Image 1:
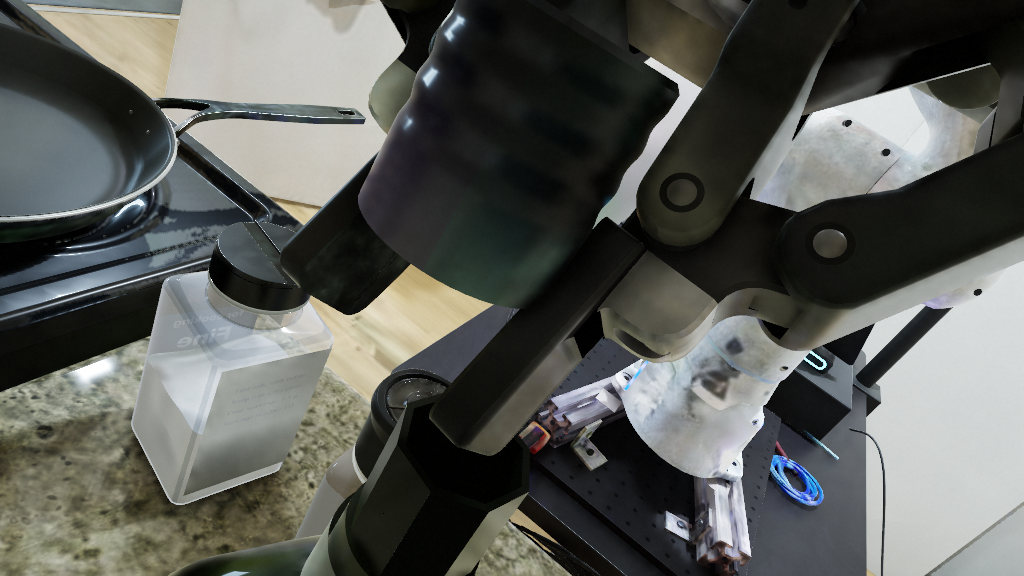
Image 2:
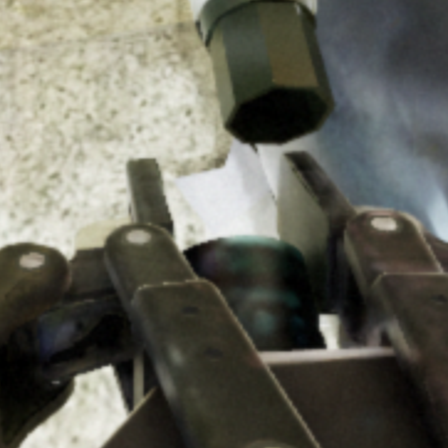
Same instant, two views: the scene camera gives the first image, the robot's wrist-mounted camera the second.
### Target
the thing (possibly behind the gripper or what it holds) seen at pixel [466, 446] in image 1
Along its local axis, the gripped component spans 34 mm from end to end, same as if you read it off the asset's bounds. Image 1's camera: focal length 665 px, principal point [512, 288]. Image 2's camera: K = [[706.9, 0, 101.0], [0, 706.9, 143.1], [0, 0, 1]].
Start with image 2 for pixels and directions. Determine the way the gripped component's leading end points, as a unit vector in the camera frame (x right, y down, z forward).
[-0.04, -0.76, 0.65]
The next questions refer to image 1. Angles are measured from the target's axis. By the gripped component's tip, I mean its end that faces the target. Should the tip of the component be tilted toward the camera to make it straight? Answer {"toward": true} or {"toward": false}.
{"toward": false}
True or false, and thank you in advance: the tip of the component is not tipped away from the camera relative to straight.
True
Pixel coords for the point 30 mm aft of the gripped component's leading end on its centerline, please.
[565, 53]
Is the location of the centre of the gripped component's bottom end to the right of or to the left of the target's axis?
Left
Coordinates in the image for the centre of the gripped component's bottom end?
[457, 242]
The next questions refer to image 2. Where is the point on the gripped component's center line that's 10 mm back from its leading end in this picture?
[240, 316]
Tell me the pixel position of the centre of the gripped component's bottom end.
[232, 274]
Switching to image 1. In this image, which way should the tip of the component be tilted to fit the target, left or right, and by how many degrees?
Right, 2.5 degrees
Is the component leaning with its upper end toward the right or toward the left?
Its upper end is leaning toward the right.
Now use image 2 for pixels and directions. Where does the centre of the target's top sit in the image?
[278, 117]
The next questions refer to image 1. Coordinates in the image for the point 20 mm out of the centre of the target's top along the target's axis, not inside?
[516, 365]
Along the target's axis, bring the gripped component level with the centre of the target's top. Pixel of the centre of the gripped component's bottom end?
[378, 402]
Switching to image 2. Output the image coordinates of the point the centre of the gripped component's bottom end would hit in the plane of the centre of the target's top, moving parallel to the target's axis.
[210, 139]
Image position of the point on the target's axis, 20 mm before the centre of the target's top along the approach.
[295, 192]
